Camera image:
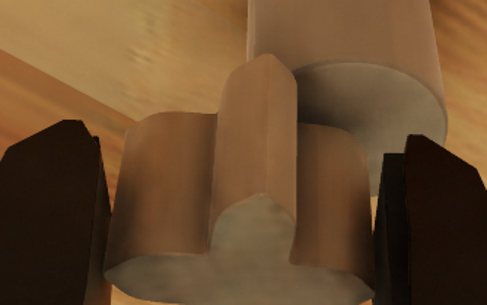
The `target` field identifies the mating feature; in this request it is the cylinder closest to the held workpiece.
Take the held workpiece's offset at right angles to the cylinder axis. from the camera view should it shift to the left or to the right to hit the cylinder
to the right

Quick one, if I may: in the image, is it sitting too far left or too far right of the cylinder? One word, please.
left

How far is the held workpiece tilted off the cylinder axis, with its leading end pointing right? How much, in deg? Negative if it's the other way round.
1.1

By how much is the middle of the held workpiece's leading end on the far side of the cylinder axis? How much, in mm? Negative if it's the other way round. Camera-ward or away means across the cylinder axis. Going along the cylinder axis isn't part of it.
-2

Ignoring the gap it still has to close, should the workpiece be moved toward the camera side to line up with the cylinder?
No

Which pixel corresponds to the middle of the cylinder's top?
[347, 136]

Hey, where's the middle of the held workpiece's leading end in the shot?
[248, 142]

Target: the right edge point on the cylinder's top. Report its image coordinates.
[449, 133]

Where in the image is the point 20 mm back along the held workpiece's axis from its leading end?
[242, 256]

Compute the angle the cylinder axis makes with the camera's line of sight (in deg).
45.8°

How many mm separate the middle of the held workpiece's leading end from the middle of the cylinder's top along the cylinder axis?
2 mm

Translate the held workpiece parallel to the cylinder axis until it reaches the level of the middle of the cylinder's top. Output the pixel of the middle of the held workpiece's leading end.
[248, 130]
